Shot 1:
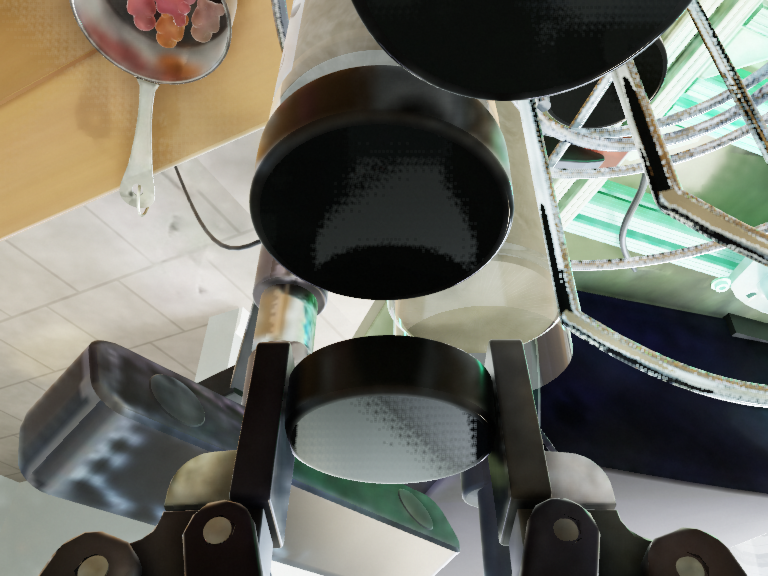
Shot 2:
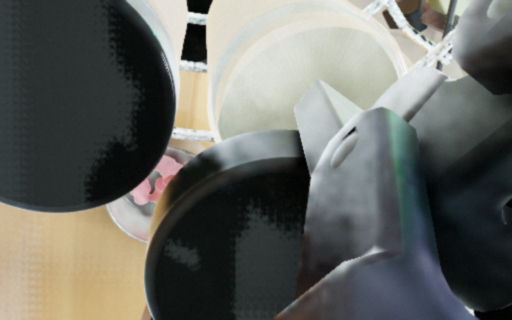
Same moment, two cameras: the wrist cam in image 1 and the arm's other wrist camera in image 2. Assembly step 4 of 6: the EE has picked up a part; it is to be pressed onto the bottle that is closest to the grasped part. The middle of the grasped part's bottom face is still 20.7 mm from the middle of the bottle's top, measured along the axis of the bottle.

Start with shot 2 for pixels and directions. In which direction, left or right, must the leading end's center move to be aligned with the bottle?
Right
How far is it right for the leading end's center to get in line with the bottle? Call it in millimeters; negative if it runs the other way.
15.6
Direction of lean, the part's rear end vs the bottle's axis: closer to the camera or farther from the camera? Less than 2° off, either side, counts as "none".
none
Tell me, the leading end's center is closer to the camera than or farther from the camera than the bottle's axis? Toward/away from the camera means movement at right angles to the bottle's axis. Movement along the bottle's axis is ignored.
Farther
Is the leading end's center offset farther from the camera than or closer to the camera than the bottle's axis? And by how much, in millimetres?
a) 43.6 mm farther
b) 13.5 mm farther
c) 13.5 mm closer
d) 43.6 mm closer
b
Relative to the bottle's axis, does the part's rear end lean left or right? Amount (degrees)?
0°
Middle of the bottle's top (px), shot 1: [478, 312]
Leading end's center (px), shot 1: [390, 391]
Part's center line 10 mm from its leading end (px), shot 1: [390, 433]
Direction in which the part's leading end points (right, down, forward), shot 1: [0.01, -0.78, 0.62]
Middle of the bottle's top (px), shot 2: [312, 110]
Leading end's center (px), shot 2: [272, 241]
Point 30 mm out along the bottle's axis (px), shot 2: [348, 177]
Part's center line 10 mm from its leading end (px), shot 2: [279, 274]
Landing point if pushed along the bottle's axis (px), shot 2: [261, 187]
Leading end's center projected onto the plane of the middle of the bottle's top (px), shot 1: [391, 315]
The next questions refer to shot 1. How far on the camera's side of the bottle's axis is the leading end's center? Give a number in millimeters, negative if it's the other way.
-0.5
